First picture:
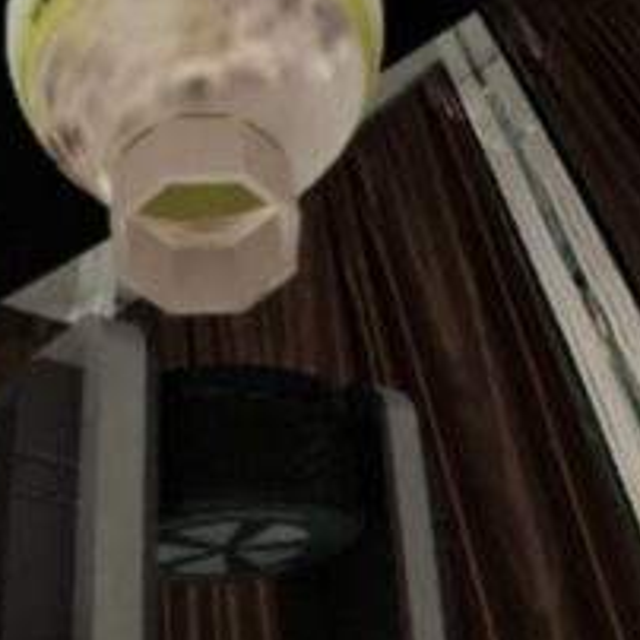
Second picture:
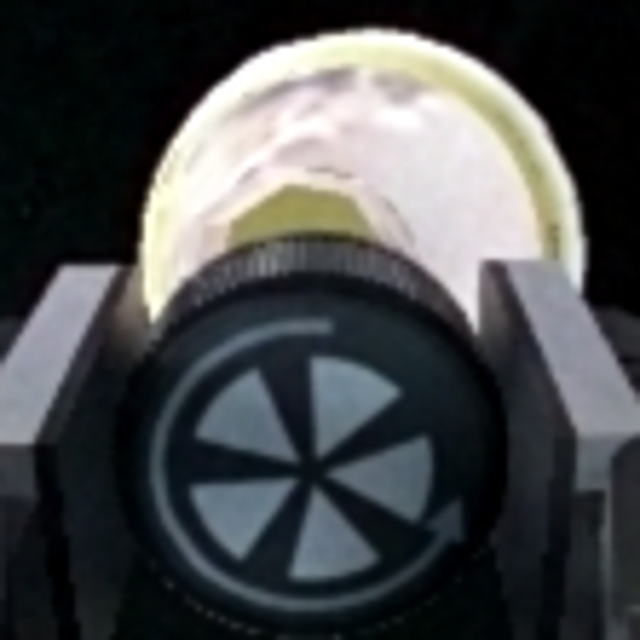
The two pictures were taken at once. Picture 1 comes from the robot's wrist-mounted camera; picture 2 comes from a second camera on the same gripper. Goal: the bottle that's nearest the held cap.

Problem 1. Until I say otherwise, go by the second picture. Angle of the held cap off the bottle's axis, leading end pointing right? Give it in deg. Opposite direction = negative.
-9
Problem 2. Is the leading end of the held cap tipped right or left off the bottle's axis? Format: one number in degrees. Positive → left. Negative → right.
9
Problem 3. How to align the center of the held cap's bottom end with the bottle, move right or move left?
Left
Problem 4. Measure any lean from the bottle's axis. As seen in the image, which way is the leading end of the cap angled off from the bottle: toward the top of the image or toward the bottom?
top
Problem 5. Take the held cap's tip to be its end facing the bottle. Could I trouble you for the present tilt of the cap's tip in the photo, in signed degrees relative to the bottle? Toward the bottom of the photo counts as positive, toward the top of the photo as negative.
-9°
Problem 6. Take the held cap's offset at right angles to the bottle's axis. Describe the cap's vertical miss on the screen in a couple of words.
Too far down
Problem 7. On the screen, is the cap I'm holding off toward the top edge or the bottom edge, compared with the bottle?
bottom
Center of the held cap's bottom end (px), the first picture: (213, 425)
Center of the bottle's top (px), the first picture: (205, 248)
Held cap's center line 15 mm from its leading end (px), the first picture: (225, 540)
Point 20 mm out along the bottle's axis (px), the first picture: (212, 363)
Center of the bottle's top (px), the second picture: (290, 285)
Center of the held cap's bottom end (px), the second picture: (311, 402)
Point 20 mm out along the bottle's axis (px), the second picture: (251, 304)
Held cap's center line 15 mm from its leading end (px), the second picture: (311, 467)
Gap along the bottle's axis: 20.9 mm
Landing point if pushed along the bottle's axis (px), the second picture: (343, 367)
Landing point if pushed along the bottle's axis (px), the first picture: (205, 304)
